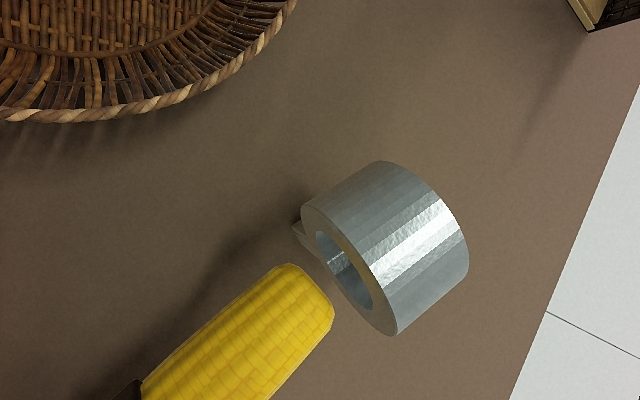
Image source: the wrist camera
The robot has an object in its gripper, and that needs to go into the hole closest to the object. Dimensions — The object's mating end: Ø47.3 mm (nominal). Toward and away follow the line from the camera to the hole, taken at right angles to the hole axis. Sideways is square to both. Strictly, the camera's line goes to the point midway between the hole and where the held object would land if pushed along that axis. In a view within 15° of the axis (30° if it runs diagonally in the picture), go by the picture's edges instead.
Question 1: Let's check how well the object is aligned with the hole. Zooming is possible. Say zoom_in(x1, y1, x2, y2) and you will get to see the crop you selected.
zoom_in(160, 120, 440, 400)
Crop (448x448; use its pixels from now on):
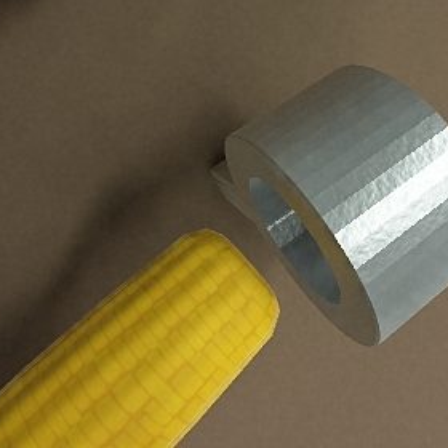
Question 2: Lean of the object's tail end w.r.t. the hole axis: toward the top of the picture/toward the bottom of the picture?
down
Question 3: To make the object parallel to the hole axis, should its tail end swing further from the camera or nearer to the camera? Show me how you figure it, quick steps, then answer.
If it were straight, the object would be seen about 82° from end-on
It's seen about 86° from end-on
Its tail end leans 86 - 82 = 4° further from the camera, so its leading end points nearer to the camera
Answer: nearer
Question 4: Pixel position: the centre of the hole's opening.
(291, 240)
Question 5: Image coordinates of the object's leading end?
(248, 263)
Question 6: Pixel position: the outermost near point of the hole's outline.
(307, 229)
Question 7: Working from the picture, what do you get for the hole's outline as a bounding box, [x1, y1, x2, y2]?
[249, 177, 340, 304]
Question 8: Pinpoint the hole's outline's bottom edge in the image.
(336, 304)
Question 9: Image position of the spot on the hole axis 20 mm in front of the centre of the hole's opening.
(244, 273)
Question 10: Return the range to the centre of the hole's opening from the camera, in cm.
17.8 cm
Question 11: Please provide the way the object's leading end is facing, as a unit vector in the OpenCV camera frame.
[0.73, -0.63, 0.25]
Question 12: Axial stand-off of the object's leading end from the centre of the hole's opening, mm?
16.4 mm
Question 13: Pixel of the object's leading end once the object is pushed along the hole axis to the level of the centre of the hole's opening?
(285, 236)
